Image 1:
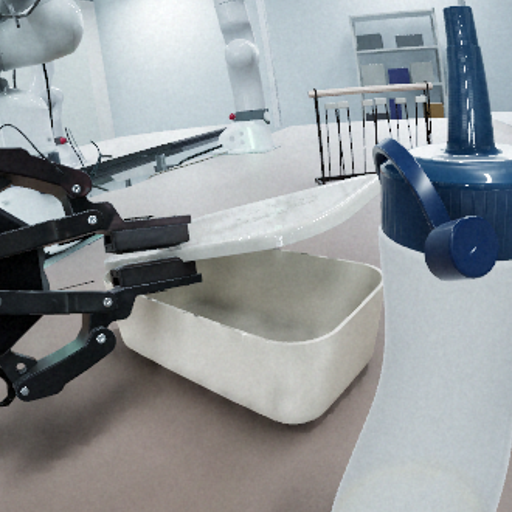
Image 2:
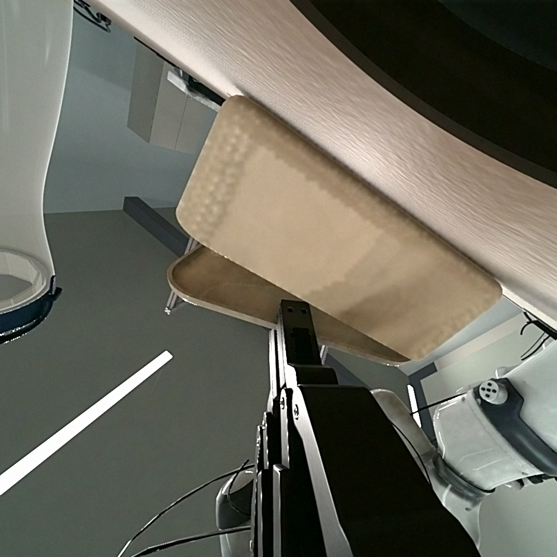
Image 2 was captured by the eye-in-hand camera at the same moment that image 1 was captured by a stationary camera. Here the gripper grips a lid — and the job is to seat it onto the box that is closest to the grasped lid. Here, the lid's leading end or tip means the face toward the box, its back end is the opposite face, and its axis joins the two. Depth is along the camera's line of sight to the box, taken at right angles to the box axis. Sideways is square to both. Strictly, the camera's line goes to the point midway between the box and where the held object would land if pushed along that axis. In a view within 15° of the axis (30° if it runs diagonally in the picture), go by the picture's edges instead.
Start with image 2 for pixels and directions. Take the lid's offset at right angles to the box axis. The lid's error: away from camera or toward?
Away from the camera.
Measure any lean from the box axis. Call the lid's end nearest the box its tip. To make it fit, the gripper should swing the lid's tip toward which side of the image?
Right
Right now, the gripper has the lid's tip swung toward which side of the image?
Left
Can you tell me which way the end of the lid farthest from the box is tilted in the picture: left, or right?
Right
